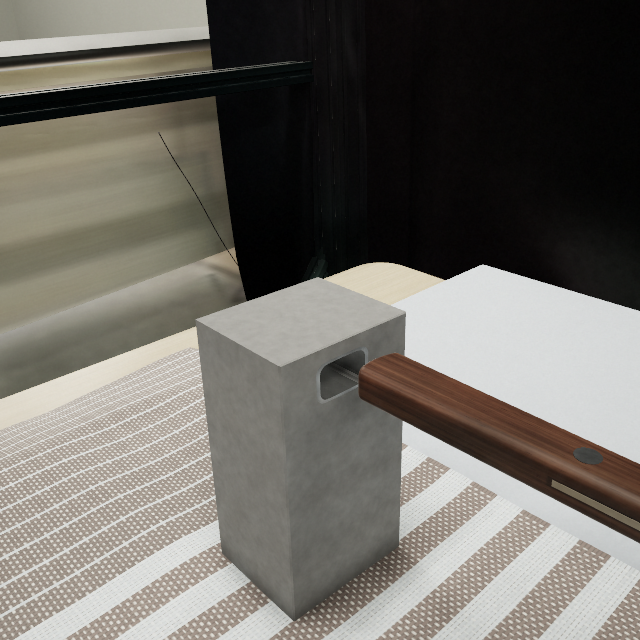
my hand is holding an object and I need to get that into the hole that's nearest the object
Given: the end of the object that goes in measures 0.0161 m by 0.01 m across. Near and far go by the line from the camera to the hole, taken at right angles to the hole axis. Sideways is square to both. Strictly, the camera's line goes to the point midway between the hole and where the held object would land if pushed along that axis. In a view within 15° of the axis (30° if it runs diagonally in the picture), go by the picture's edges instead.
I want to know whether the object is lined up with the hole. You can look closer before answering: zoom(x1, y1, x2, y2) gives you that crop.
zoom(250, 200, 580, 530)
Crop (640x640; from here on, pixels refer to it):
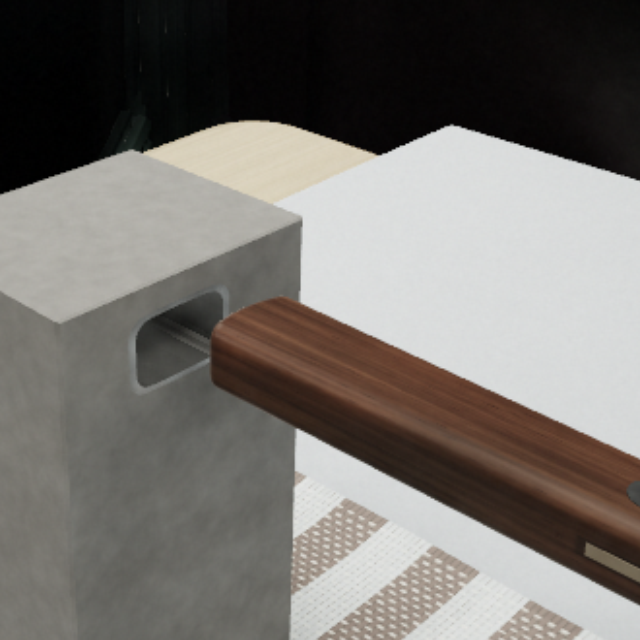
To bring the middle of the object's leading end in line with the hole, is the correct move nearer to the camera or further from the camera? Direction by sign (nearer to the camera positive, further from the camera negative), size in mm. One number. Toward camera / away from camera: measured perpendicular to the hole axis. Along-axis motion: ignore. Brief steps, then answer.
Leading end at [240, 335], hole at [180, 338]
Gap along the axis ≈ 11.8 mm
Pushed straight in, it lands at [182, 306]
Its miss has a component of 12.7 px nearer to the camera
Scale that way ≈ 4.4 px/mm
Offset = 12.7 / 4.4 = 2.9 mm
Answer: -2.9
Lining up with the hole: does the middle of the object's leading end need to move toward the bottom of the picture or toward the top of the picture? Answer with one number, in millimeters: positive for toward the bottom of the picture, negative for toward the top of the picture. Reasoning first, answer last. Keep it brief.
Leading end at [240, 335], hole at [180, 338]
Gap along the axis ≈ 11.8 mm
Pushed straight in, it lands at [182, 306]
Its miss has a component of 29.0 px toward the top of the picture
Scale that way ≈ 6.85 px/mm
Offset = 29.0 / 6.85 = 4.2 mm
Answer: 4.2
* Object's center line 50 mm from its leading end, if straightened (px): [555, 491]
